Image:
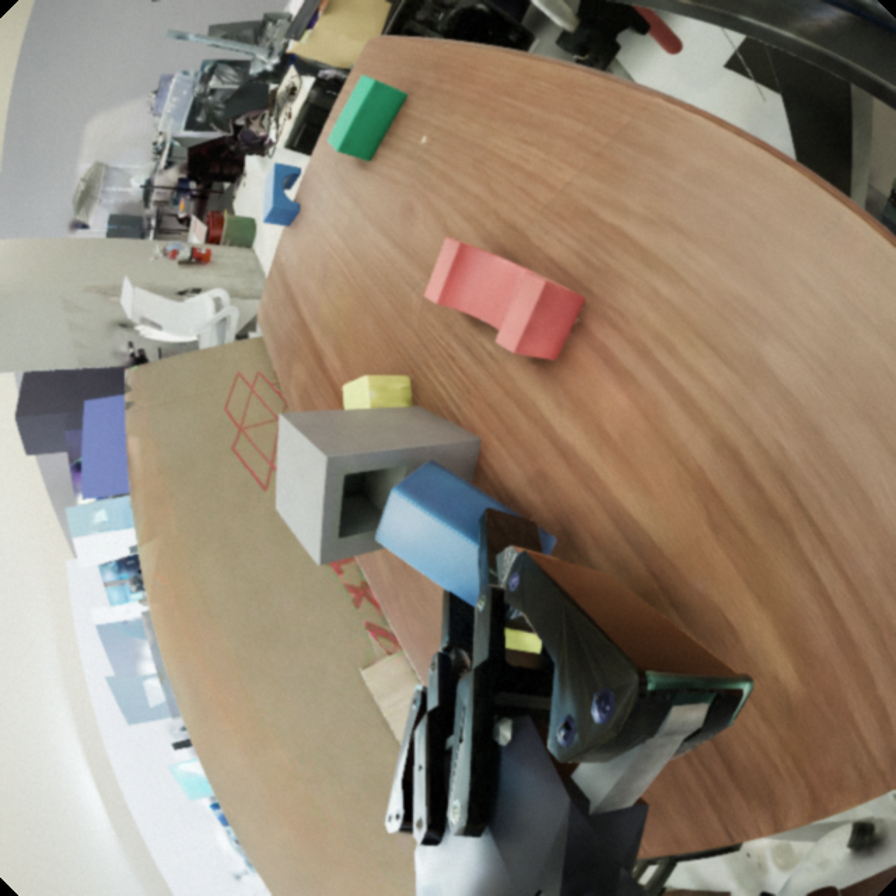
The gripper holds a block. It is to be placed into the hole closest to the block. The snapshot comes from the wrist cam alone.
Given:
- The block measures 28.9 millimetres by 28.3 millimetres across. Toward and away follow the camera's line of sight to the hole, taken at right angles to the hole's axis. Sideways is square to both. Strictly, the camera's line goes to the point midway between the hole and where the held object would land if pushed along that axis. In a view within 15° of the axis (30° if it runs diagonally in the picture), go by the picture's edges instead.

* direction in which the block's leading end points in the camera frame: [-0.82, -0.51, 0.25]
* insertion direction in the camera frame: [-0.65, -0.38, 0.66]

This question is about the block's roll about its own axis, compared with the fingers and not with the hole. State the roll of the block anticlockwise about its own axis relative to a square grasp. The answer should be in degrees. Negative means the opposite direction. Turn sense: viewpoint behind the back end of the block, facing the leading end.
+2

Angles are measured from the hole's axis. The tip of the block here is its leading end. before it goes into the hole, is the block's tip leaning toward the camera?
yes

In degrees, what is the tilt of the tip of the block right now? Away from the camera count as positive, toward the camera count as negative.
-27°
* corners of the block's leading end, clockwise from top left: [390, 487], [430, 457], [411, 506], [373, 539]
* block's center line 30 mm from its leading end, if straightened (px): [451, 536]
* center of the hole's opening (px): [372, 501]

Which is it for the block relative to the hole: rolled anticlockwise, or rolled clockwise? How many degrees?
anticlockwise, 5 degrees
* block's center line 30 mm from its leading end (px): [465, 540]
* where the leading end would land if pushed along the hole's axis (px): [386, 485]
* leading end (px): [402, 498]
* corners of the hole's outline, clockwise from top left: [344, 474], [407, 465], [397, 524], [338, 538]
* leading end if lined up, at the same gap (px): [387, 515]
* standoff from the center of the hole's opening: 11.3 mm
